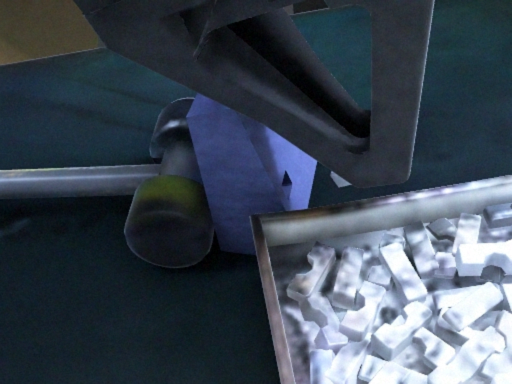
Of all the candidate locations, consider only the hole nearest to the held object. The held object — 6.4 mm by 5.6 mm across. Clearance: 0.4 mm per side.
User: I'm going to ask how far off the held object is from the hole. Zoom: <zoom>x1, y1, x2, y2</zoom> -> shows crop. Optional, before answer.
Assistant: <zoom>240, 120, 350, 230</zoom>
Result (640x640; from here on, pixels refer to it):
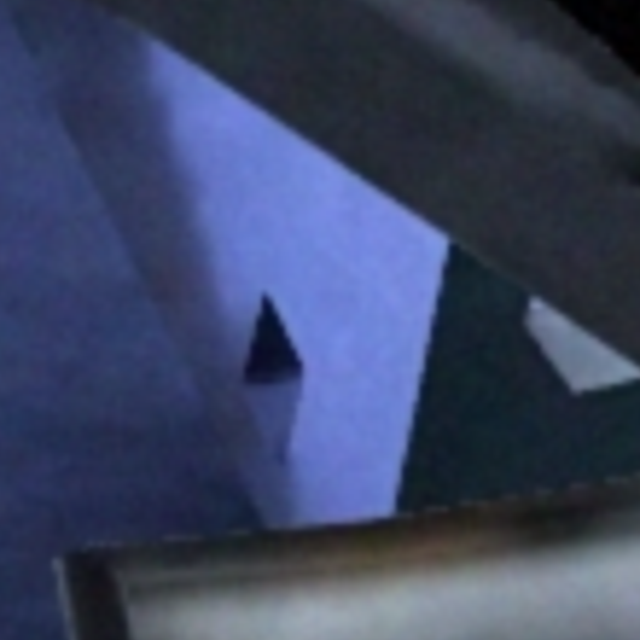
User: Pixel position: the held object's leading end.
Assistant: (562, 309)
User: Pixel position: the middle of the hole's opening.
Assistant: (273, 380)
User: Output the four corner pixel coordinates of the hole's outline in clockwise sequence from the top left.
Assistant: (265, 287), (306, 373), (282, 473), (239, 387)
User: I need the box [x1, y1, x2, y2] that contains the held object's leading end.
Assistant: [520, 222, 602, 398]
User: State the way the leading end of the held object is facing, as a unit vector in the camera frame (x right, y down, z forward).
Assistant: [-0.79, 0.21, 0.58]
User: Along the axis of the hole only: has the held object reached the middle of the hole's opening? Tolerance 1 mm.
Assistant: no
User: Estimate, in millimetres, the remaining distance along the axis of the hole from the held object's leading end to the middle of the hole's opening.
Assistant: 17 mm
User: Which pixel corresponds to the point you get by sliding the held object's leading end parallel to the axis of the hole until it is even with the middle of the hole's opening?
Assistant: (228, 352)
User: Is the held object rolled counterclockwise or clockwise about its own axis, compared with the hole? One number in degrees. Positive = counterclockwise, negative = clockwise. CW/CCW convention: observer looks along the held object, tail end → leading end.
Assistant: -0.4
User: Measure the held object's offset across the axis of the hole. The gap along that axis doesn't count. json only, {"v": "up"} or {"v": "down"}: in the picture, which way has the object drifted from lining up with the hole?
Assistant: {"v": "up"}
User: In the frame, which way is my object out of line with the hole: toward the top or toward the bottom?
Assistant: top
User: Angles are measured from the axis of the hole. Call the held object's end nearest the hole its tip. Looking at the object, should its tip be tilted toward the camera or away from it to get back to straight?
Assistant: toward
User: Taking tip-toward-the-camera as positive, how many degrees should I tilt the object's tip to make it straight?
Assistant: 11.3 degrees
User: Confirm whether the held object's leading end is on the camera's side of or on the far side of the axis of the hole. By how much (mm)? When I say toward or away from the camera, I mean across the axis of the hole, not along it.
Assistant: 6 mm to the camera's side
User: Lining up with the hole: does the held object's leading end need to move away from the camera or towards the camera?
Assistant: away
